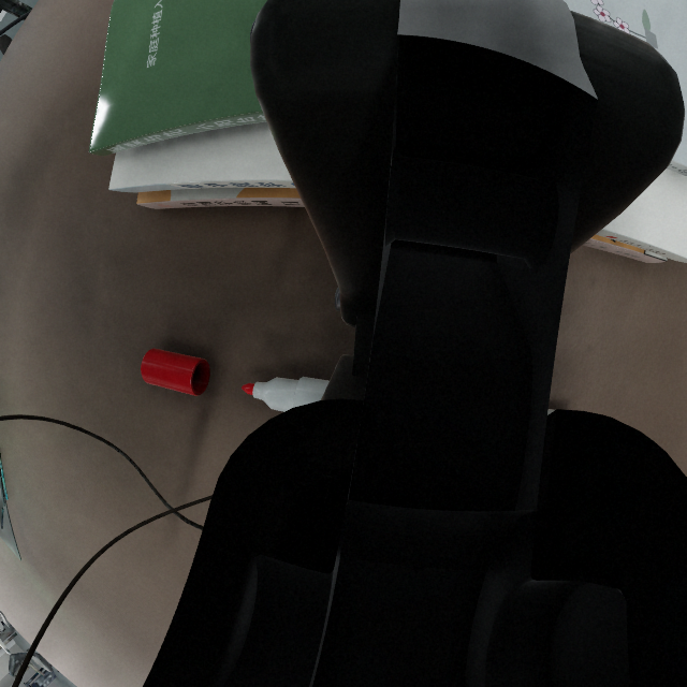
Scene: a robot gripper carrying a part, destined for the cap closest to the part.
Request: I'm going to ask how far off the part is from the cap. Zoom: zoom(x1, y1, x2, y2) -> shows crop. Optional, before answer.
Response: zoom(130, 300, 320, 490)
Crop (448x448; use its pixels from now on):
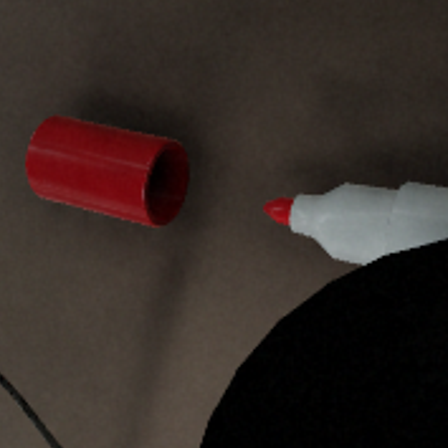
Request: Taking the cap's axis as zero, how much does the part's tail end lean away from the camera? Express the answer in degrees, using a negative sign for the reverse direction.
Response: 0
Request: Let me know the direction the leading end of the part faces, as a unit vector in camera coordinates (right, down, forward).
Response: [-0.98, -0.13, 0.14]
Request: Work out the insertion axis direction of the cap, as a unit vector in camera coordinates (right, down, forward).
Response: [-0.98, -0.15, 0.15]
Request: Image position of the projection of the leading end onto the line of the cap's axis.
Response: x=273, y=207
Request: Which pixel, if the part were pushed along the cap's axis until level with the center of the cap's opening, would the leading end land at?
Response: x=157, y=183
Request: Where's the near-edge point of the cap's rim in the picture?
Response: x=149, y=179
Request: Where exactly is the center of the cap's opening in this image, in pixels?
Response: x=167, y=184
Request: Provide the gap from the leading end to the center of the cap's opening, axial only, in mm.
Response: 22.2
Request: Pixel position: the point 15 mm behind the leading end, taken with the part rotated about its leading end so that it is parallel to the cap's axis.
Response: x=346, y=223
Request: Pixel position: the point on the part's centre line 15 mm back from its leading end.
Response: x=346, y=221
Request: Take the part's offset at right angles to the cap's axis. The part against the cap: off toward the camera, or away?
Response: toward the camera
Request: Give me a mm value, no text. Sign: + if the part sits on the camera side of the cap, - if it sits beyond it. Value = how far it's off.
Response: 3.6
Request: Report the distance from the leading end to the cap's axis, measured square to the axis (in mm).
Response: 3.7
